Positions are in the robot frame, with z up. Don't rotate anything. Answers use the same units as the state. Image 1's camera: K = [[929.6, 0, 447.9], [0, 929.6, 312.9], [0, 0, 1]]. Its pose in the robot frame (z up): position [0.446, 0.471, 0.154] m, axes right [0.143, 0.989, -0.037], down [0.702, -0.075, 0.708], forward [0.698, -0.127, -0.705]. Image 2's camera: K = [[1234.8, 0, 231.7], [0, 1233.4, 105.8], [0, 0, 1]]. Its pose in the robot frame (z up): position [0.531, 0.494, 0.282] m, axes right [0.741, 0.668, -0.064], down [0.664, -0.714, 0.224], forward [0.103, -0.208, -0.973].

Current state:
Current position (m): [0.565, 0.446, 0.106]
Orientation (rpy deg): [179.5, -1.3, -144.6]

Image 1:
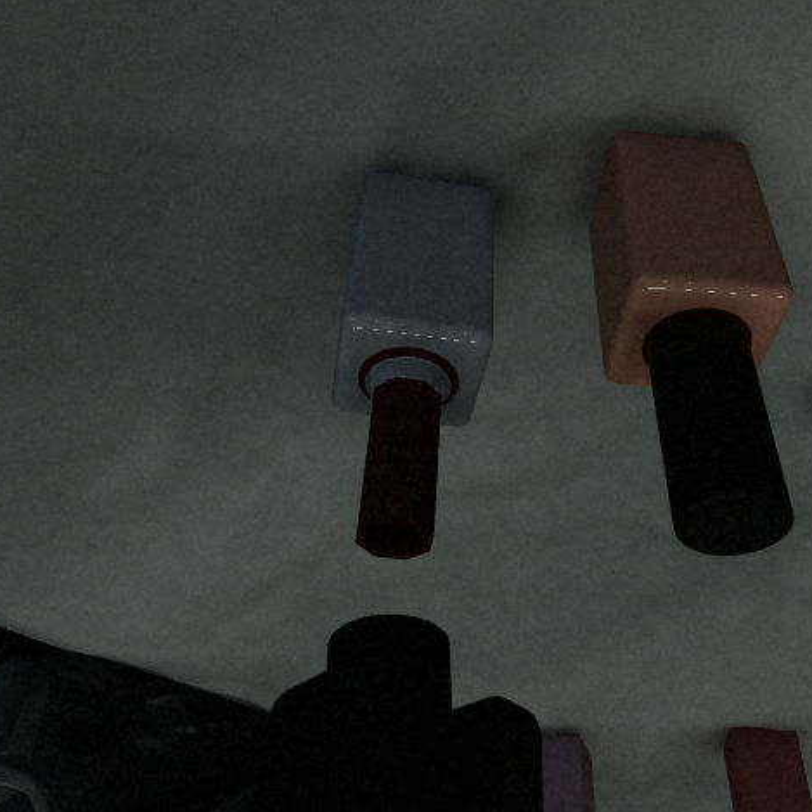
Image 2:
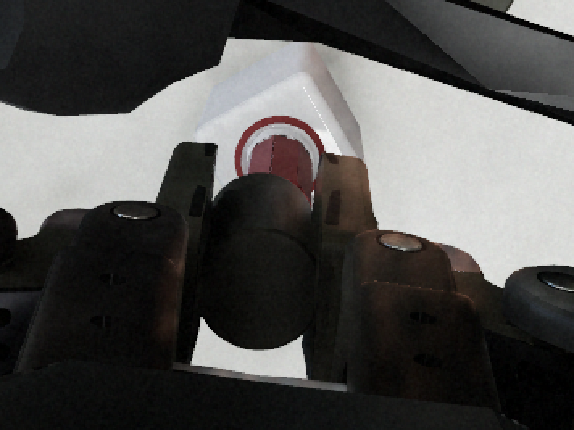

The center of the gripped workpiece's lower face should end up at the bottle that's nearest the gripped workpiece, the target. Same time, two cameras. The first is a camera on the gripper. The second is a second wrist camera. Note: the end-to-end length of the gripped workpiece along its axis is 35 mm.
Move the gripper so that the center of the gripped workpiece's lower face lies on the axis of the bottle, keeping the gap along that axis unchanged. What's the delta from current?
[0.004, -0.001, 0.000]
